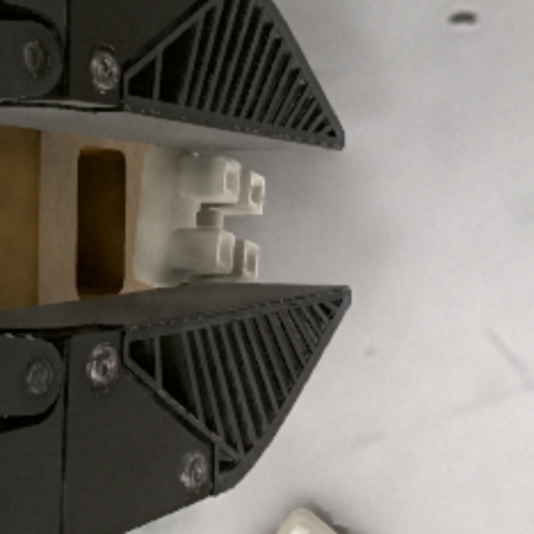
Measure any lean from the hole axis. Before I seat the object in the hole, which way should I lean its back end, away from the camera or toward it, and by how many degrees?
Away from the camera, by 7.6 degrees.

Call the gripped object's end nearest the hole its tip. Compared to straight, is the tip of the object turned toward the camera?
No

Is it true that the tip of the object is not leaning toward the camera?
Yes

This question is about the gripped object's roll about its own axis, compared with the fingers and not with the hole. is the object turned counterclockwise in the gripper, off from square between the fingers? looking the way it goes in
no

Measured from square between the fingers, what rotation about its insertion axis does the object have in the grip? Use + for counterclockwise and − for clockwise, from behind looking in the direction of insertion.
-11.1°

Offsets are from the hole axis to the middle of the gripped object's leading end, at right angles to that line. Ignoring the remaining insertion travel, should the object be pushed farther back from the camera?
Yes.

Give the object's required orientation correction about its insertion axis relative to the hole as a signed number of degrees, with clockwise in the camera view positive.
-11.5°

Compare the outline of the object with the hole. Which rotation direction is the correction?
Counterclockwise

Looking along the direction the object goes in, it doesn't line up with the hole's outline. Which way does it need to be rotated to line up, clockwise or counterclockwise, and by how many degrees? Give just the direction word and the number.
counterclockwise 11.5
